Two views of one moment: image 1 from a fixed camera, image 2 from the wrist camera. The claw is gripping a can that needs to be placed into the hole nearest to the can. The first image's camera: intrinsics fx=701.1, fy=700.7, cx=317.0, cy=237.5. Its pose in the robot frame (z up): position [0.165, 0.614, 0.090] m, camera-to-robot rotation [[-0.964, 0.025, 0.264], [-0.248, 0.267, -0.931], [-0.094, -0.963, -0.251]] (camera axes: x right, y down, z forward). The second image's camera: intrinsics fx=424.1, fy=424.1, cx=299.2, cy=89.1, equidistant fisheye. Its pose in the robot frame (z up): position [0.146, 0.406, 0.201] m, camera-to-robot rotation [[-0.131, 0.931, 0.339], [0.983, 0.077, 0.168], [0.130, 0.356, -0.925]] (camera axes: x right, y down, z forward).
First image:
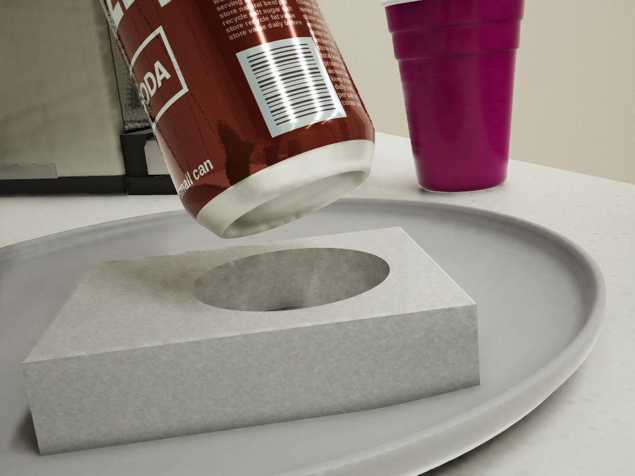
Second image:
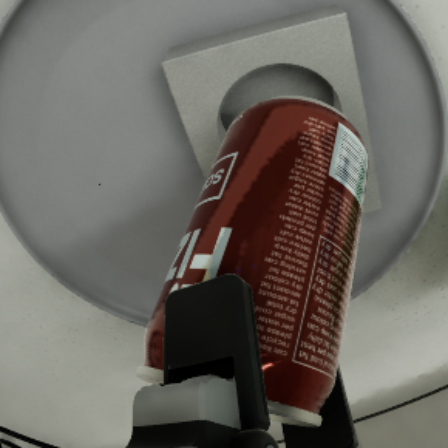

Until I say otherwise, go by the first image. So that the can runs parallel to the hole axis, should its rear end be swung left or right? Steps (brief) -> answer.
Leading end at (295, 205)
50 mm back along its center line: (226, 44)
If it were straight, that would be at (275, 13)
The difference has a component of 54.8 px left
At about 3.76 px/mm, that's 54.8 / 3.76 = 14.6 mm
Its rear end leans asin(14.6 / 50) = 17° that way, so its leading end points right
So: right
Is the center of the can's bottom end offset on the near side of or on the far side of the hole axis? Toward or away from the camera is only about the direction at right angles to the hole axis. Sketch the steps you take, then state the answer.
The first image: leading end at (295, 205), hole at (290, 275)
The second image: leading end at (301, 136), hole at (280, 124)
Let g be the gap along the axis, d the offset away from the first image's camera, and s the offset to the right in the first image
s ≈ 3.5 mm
In the first image it looks 18.6 mm out along the axis: 0.95 g + 0.3 d = 18.6
In the second image it looks 7.2 mm across the axis (right is positive): -1.0 d - 0.01 s = 7.2
Solving: g = 21.9 mm, d = -7.2 mm
So: near side
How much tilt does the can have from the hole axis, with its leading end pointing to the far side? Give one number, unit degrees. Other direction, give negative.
-23
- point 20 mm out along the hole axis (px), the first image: (283, 207)
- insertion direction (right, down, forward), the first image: [0.09, 0.96, 0.25]
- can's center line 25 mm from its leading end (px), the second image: (287, 186)
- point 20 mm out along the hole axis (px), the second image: (285, 145)
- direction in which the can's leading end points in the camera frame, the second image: [0.20, -0.66, 0.73]
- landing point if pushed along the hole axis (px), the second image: (295, 113)
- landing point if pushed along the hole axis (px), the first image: (303, 281)
